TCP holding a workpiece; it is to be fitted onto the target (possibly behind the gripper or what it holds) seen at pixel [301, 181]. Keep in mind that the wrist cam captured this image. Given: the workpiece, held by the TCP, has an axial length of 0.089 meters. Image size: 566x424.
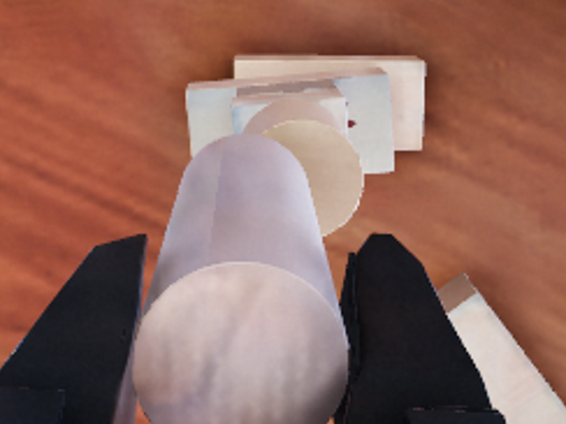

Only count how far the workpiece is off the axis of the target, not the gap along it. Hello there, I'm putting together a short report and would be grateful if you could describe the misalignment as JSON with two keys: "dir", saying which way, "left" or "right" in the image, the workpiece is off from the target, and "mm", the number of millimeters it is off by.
{"dir": "left", "mm": 13.6}
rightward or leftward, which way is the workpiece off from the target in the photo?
leftward
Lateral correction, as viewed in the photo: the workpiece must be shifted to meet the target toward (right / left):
Right
